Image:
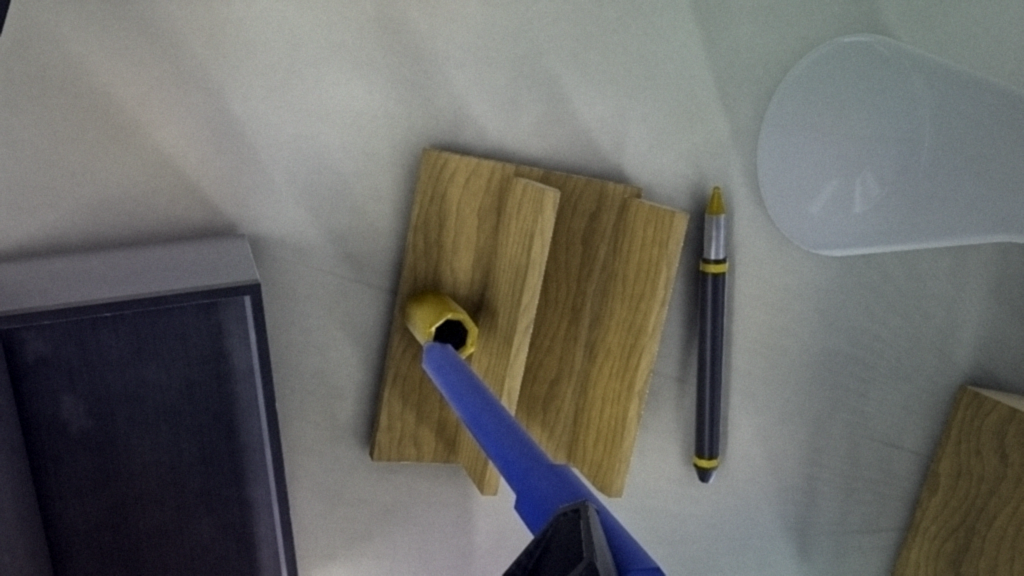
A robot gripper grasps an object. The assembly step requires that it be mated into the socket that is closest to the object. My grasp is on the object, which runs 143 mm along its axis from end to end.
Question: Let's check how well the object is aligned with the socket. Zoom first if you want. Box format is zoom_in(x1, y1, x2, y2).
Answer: zoom_in(350, 260, 530, 440)
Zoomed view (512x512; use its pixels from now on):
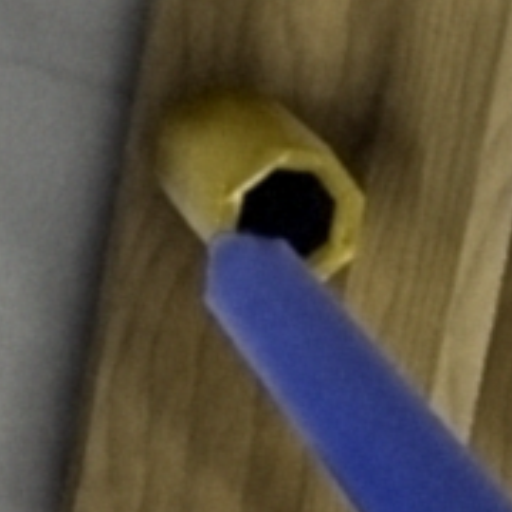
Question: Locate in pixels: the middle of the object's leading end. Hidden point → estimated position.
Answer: (220,240)
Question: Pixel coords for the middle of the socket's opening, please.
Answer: (289,220)
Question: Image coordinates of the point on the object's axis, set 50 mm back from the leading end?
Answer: (358,412)
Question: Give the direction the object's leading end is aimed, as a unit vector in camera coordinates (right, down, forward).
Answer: [-0.33, -0.24, 0.91]
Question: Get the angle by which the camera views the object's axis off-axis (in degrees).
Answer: 22.8°
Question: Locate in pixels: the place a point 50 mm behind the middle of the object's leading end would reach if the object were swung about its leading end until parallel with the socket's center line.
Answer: (367,416)
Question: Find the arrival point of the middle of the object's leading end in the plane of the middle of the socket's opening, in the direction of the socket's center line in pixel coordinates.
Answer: (198,214)
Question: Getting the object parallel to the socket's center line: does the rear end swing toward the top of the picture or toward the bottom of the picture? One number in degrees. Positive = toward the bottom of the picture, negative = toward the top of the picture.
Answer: 0.5
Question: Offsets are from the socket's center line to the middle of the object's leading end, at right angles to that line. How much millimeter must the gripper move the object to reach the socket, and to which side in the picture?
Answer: 10.3 mm to the right
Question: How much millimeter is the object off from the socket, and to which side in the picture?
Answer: 10.3 mm to the left
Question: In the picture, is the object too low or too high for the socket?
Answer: It's too high in the picture.
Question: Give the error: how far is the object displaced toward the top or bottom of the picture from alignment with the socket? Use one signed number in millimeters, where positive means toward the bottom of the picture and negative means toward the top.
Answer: -2.0 mm
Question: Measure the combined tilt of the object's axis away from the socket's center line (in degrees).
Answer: 1.1°
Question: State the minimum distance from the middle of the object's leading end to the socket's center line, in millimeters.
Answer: 10.5 mm
